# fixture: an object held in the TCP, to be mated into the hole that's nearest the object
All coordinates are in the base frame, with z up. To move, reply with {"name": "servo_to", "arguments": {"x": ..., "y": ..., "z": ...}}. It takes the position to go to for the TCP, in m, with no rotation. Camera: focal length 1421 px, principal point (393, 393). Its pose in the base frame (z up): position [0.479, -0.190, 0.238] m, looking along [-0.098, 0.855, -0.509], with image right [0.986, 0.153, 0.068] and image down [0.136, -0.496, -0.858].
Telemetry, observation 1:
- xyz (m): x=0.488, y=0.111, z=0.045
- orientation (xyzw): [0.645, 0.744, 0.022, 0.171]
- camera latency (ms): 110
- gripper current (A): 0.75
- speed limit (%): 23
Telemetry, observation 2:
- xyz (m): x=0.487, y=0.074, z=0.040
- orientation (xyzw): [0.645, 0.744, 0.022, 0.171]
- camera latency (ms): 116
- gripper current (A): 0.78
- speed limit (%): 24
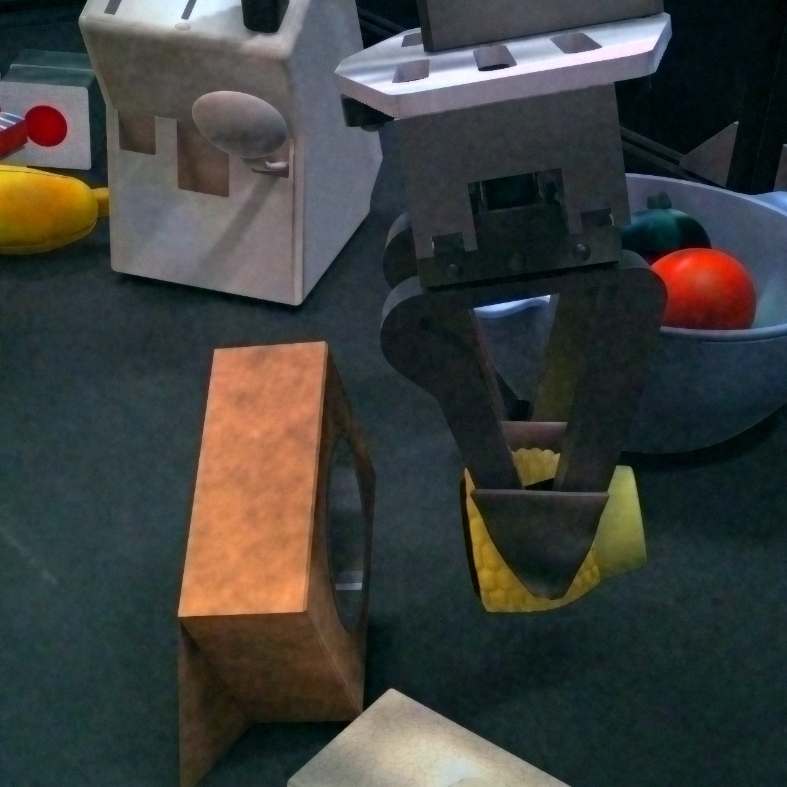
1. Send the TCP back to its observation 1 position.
{"name": "servo_to", "arguments": {"x": 0.488, "y": 0.111, "z": 0.045}}

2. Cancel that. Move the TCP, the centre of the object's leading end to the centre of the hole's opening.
{"name": "servo_to", "arguments": {"x": 0.460, "y": 0.070, "z": 0.039}}

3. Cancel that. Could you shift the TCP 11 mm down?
{"name": "servo_to", "arguments": {"x": 0.487, "y": 0.074, "z": 0.029}}
